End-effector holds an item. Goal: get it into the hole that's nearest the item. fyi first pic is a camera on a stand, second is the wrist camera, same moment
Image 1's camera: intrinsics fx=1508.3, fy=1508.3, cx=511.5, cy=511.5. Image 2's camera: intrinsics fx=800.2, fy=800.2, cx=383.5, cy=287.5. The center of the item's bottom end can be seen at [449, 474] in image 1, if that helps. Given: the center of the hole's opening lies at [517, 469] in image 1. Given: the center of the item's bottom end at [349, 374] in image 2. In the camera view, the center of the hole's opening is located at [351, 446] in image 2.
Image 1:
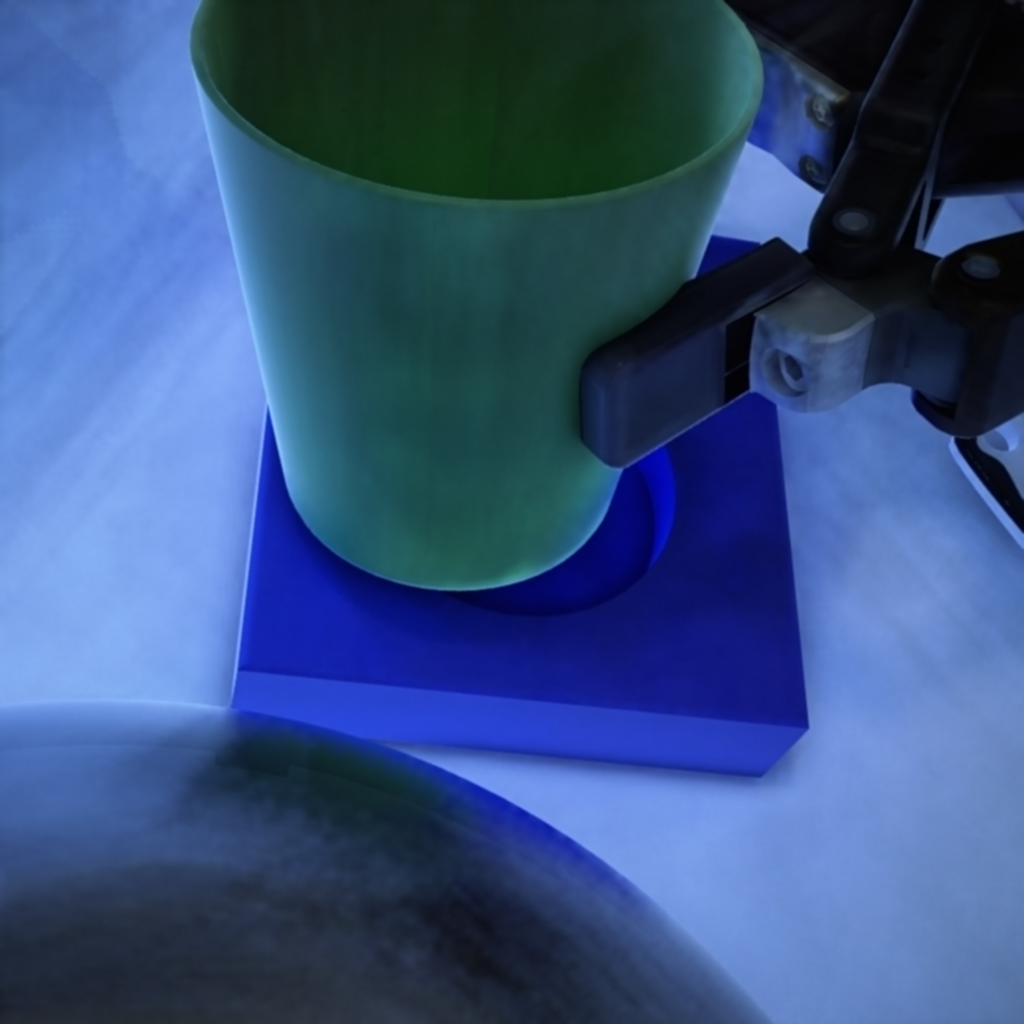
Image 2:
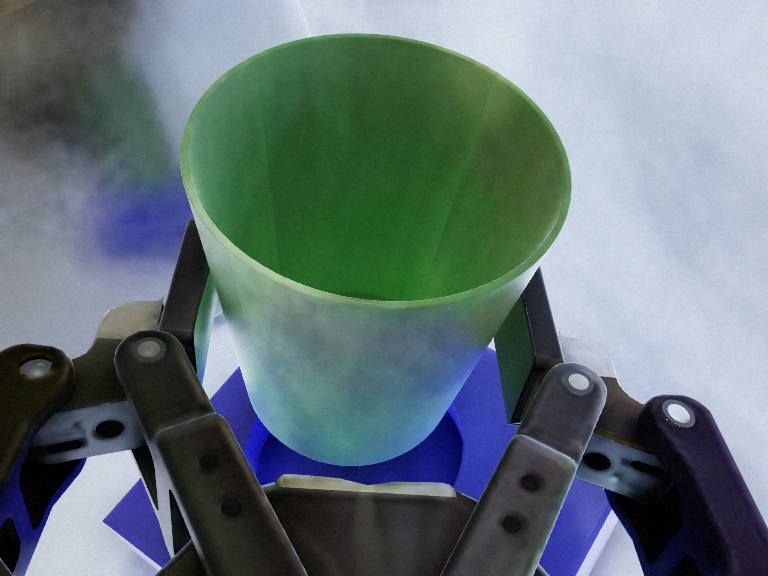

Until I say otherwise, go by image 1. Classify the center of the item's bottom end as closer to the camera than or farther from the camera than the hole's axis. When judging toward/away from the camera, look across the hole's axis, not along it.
Closer

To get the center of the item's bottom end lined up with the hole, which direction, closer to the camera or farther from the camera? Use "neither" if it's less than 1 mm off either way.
Farther

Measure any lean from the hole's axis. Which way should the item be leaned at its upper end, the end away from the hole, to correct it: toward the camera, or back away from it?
Toward the camera

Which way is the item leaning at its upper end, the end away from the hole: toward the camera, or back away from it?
Back away from it

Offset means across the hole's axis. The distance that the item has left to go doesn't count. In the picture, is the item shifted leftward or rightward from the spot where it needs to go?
It's shifted leftward.

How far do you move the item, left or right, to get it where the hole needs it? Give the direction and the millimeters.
11.1 mm right

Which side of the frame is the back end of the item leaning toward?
Left

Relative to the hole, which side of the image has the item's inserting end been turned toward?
Right
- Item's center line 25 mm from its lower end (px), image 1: [457, 366]
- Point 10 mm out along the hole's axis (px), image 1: [529, 439]
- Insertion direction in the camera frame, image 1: [-0.22, 0.51, 0.83]
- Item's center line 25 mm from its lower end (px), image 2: [356, 323]
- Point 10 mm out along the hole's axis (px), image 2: [345, 428]
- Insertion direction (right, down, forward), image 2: [0.14, 0.62, 0.77]
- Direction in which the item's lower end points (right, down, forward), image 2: [-0.11, 0.61, 0.78]
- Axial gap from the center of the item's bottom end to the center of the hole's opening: 0.96 cm
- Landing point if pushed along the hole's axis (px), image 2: [355, 392]
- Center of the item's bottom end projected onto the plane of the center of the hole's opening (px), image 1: [439, 501]

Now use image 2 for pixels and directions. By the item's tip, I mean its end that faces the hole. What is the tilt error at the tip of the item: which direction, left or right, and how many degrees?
Left, 14°

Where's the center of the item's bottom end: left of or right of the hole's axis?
Right

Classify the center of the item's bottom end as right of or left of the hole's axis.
Right
